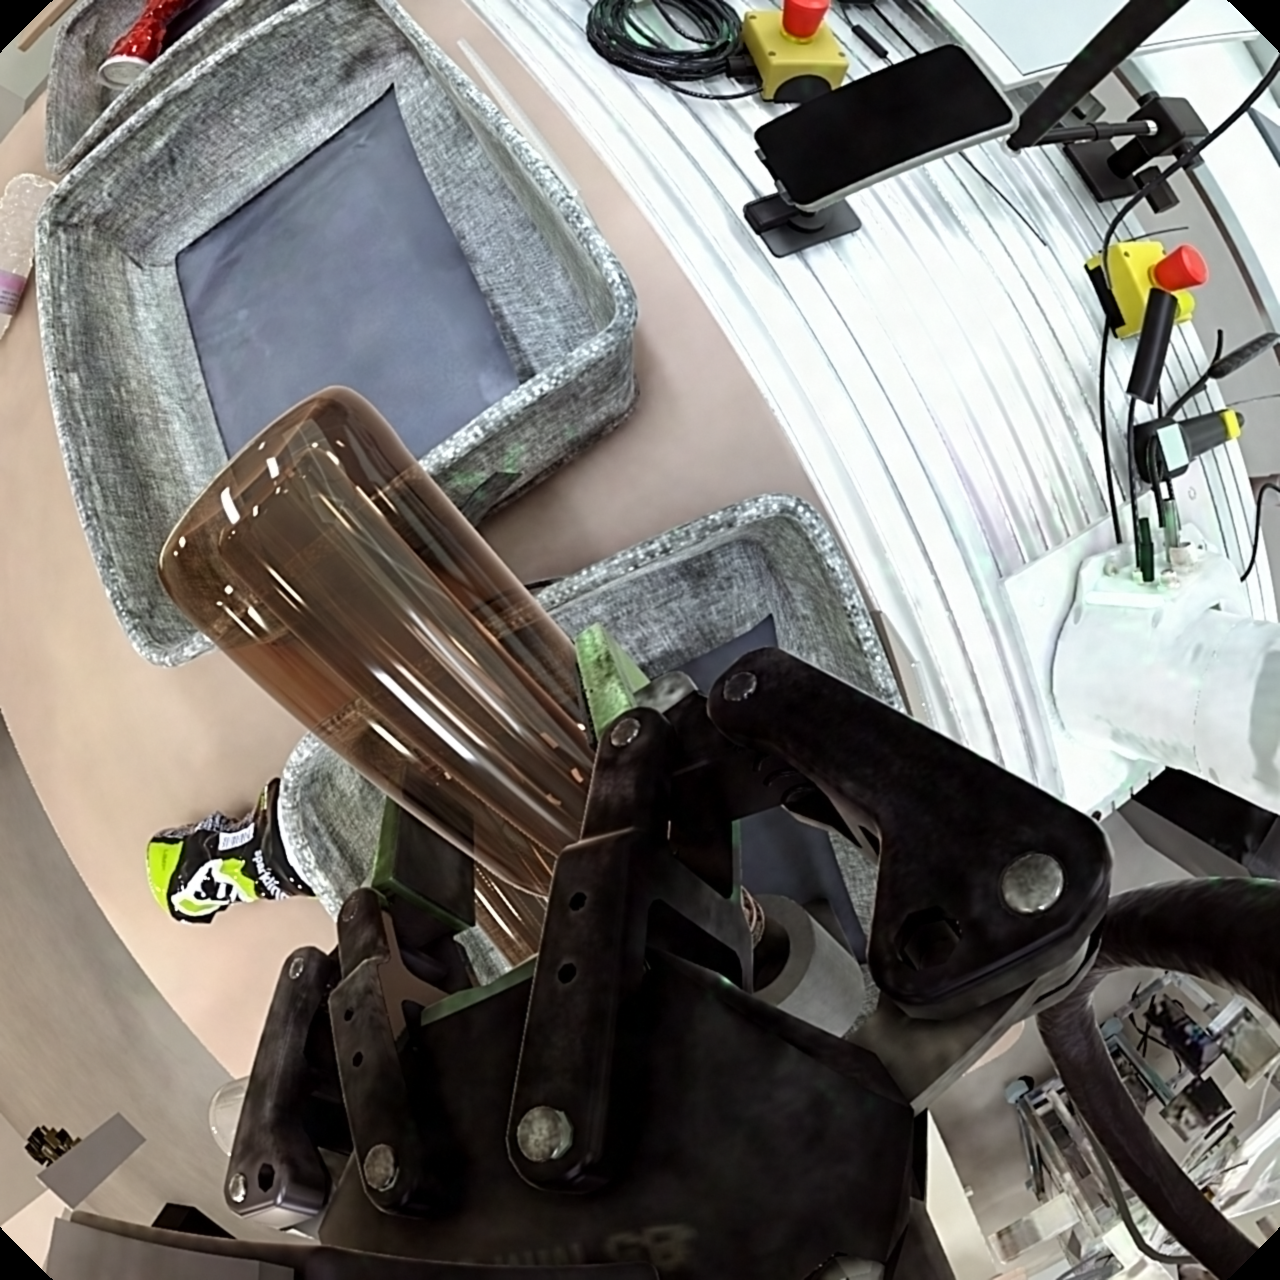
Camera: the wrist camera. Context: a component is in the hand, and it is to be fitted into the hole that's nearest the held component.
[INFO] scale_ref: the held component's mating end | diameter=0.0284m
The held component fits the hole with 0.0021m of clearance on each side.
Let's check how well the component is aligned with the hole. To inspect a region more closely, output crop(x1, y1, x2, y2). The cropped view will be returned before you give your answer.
crop(650, 870, 820, 1040)
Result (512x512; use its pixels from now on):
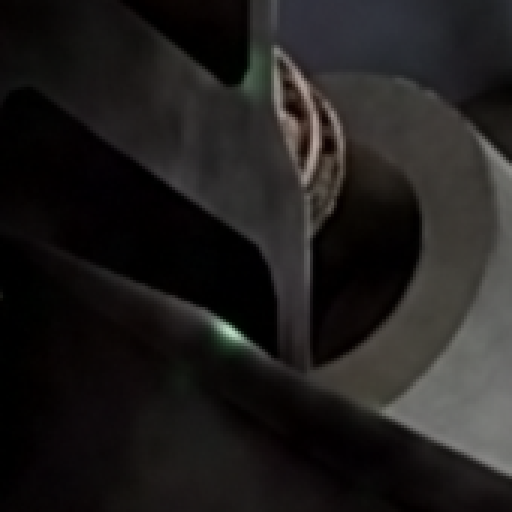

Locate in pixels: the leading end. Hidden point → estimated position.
(247, 178)

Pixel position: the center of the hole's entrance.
(300, 254)

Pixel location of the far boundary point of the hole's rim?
(221, 192)

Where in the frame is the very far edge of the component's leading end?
(178, 125)

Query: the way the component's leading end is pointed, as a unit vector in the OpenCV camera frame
[0.54, 0.67, 0.51]

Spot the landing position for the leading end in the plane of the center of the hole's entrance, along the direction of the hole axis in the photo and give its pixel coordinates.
(316, 233)

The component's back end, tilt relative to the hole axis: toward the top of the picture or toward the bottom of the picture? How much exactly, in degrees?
1° down

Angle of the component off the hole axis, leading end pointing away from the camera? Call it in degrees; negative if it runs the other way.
6

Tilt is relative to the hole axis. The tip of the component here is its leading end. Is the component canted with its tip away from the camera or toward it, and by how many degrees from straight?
Tip away from the camera, 6°
